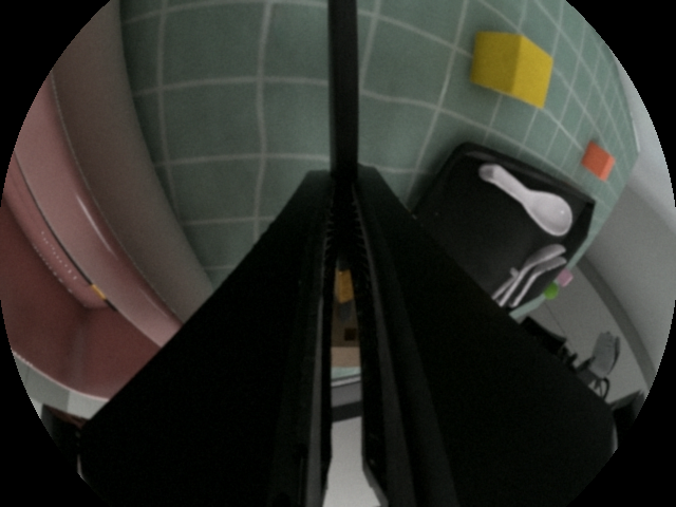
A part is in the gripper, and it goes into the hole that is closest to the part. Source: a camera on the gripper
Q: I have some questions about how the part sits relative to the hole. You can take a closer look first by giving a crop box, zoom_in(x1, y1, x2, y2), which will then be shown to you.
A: zoom_in(300, 270, 410, 380)
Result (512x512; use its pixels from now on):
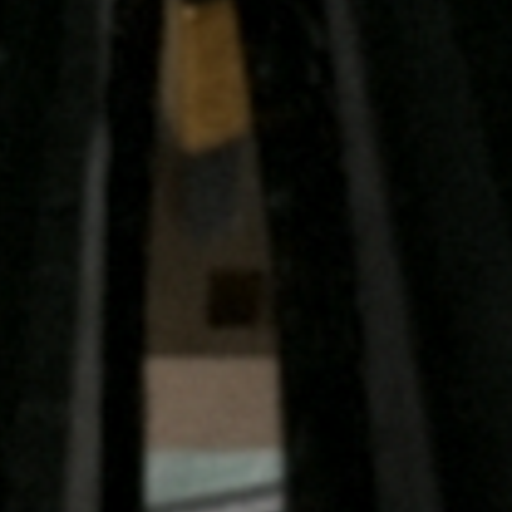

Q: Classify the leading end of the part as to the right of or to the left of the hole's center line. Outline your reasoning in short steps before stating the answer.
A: Leading end at (201, 214), hole at (235, 298)
Gap along the axis ≈ 18.5 mm
Pushed straight in, it lands at (200, 296)
Its miss has a component of 35.1 px to the left
Scale that way ≈ 9.17 px/mm
Offset = 35.1 / 9.17 = 3.8 mm
So: left

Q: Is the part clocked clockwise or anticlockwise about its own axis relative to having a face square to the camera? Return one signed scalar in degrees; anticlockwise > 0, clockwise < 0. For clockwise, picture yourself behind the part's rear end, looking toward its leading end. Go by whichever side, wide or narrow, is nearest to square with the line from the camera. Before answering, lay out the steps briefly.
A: Across its leading end, its midline runs from (174, 224) to (228, 204)
Square to the camera, that would run from (172, 214) to (230, 214)
So it's rolled about 23° anticlockwise
So: +23

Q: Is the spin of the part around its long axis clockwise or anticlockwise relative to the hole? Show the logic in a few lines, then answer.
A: Across its leading end, its midline runs from (174, 224) to (228, 204)
Matched to the hole, that would run from (172, 214) to (230, 214)
So it's rolled about 22° anticlockwise
So: anticlockwise

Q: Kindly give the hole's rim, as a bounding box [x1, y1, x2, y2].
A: [204, 267, 267, 330]

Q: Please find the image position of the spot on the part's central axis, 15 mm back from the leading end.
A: (202, 131)

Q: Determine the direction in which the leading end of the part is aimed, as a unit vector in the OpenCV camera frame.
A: [0.01, 0.69, 0.73]

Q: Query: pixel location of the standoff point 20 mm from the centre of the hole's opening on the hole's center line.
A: (242, 208)

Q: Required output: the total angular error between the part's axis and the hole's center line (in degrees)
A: 2
